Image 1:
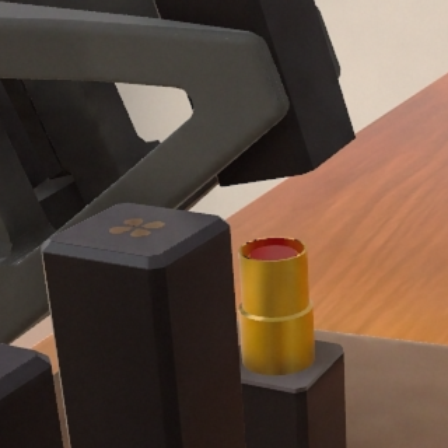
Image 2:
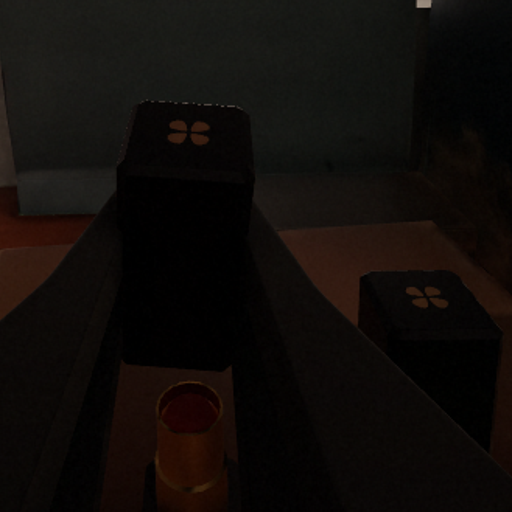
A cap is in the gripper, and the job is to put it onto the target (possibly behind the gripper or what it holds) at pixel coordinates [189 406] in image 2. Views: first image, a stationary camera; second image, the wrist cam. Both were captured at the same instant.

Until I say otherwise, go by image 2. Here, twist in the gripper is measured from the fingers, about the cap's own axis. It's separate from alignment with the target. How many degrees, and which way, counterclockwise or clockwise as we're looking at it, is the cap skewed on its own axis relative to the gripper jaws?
2 degrees clockwise
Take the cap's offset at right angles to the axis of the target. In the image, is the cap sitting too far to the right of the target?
No
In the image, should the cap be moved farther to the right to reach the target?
Yes
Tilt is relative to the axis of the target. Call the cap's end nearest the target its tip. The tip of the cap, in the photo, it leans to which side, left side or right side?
left
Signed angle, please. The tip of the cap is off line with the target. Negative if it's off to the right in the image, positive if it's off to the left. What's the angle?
4°
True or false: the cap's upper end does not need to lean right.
true
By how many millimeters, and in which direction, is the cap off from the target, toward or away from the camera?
3 mm away from the camera
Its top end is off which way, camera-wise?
Toward the camera.
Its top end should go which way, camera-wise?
Away from the camera.
